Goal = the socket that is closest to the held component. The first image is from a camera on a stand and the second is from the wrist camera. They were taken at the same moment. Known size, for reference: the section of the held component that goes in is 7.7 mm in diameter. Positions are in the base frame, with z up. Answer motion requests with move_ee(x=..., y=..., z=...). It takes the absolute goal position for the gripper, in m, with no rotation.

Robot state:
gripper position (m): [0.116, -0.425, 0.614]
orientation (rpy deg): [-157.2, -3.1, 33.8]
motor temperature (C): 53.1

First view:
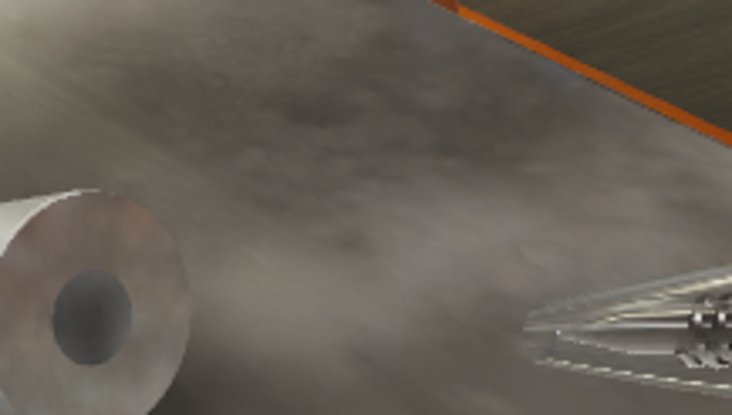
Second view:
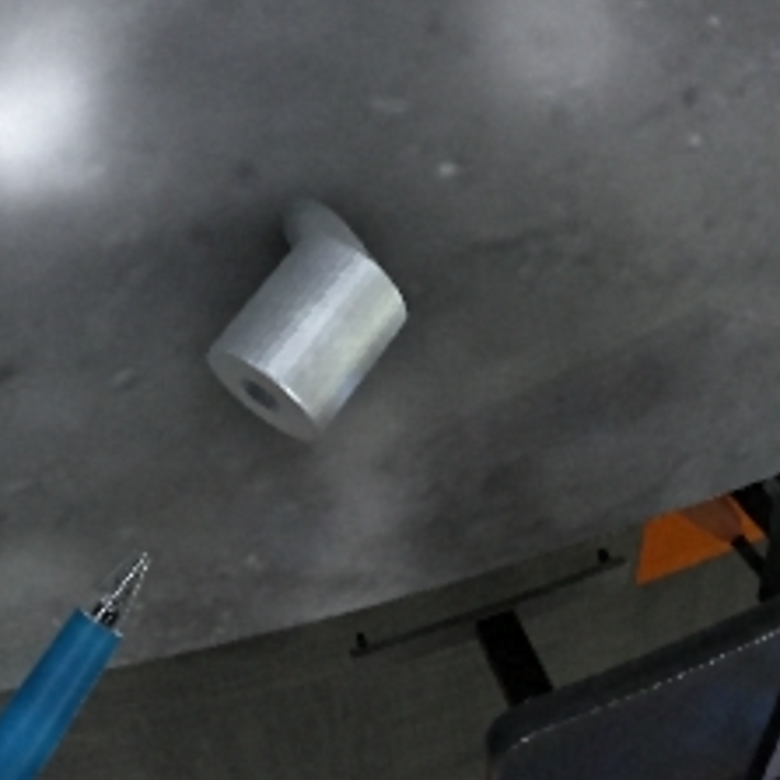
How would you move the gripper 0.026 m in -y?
move_ee(x=0.116, y=-0.451, z=0.614)
